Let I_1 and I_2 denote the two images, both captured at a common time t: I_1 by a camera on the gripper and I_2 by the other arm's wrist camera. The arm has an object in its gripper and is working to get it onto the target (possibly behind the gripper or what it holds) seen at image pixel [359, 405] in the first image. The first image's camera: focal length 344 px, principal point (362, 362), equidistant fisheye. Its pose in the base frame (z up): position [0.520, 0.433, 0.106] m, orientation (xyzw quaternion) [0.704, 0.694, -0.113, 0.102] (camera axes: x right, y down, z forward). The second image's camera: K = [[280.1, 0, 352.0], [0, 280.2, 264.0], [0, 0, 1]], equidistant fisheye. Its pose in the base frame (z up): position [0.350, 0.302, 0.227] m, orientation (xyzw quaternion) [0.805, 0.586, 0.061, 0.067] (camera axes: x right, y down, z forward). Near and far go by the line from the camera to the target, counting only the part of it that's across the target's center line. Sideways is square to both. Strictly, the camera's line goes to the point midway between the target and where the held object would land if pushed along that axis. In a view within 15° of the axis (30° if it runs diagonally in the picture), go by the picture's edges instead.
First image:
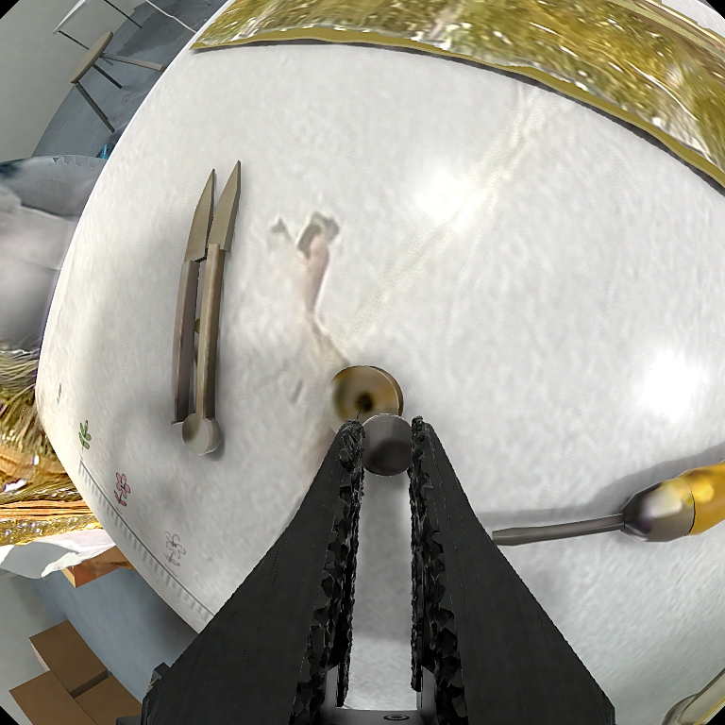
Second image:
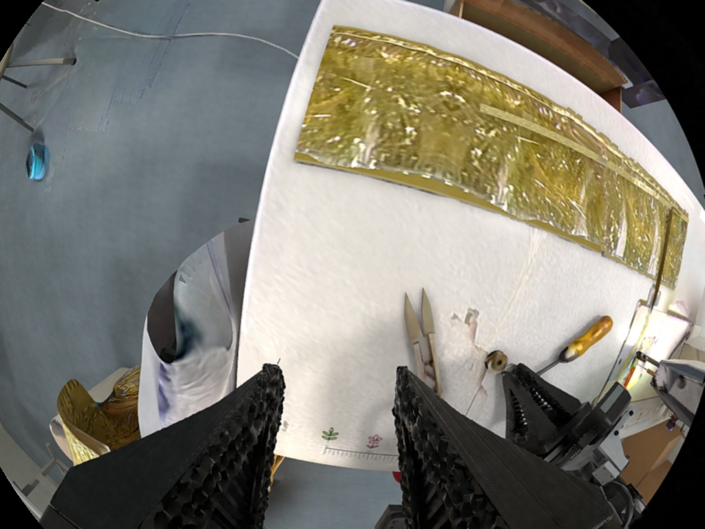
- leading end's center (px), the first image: (386, 443)
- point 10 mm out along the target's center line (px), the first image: (347, 409)
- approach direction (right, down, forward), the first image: [0.30, 0.01, 0.95]
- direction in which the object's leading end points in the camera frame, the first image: [0.07, 0.04, 1.00]
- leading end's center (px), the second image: (509, 370)
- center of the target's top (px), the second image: (498, 364)
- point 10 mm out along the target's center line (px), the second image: (502, 368)
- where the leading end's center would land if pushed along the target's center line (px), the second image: (506, 367)
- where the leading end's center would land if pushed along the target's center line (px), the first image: (390, 439)
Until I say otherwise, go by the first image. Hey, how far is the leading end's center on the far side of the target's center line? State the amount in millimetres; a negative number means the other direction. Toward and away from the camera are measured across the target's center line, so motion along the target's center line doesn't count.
-3.1
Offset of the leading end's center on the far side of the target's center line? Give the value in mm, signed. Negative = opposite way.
-3.1
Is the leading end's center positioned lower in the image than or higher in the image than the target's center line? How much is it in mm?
lower, 13.4 mm
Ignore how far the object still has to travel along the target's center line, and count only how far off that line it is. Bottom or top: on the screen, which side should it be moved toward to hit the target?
top
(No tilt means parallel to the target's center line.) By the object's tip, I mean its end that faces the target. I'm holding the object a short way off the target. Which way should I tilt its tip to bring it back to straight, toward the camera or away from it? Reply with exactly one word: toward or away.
toward
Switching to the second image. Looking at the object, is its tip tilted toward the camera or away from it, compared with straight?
toward
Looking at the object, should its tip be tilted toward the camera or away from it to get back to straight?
away
